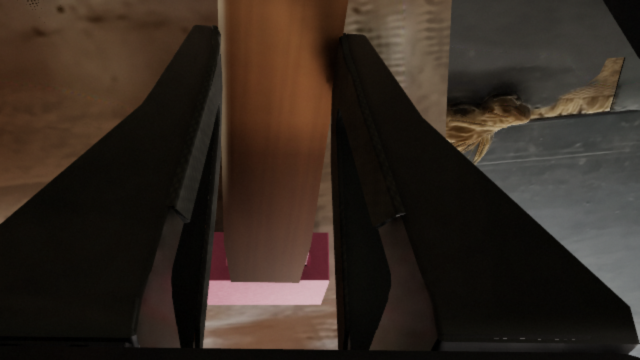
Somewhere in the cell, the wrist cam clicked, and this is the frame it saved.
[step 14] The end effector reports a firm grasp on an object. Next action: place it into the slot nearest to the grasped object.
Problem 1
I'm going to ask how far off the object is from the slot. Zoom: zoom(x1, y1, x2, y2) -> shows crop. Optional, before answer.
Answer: zoom(90, 10, 440, 360)
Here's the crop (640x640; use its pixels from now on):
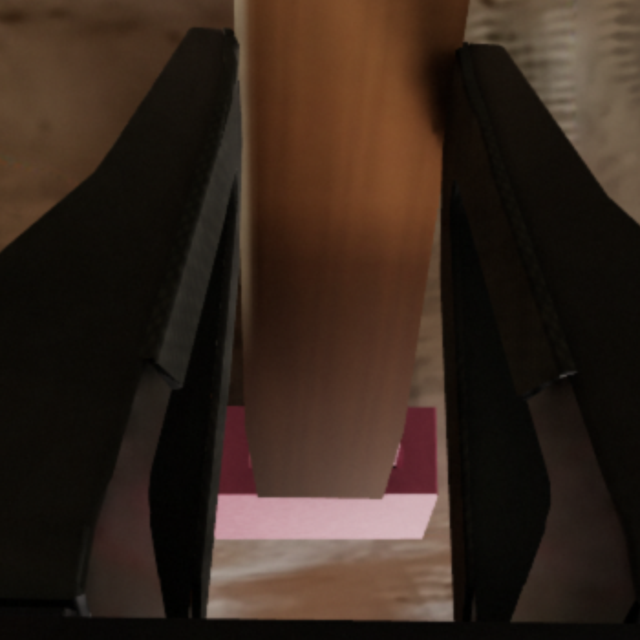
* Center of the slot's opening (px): (326, 449)
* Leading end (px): (320, 494)
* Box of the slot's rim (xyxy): [248, 431, 403, 468]
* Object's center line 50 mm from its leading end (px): (333, 292)
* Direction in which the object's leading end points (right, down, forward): [-0.09, 0.61, 0.79]
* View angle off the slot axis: 14°
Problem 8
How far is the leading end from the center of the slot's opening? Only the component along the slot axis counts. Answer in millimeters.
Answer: Hard to tell when looking along the axis: probably 24 to 49 mm. A side view would settle it.
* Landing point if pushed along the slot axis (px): (321, 534)
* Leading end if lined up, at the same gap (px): (326, 397)
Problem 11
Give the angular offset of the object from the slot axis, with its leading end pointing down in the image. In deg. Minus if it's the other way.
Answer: 17
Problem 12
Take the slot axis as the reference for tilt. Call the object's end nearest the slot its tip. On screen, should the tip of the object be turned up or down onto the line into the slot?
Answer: up
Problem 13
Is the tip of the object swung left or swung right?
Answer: It's swung left.
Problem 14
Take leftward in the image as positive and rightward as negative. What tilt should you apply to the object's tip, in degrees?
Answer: -2°
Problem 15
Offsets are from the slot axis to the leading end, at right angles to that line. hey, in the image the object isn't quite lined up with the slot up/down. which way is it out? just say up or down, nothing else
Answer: down
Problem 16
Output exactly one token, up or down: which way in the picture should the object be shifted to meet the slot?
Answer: up
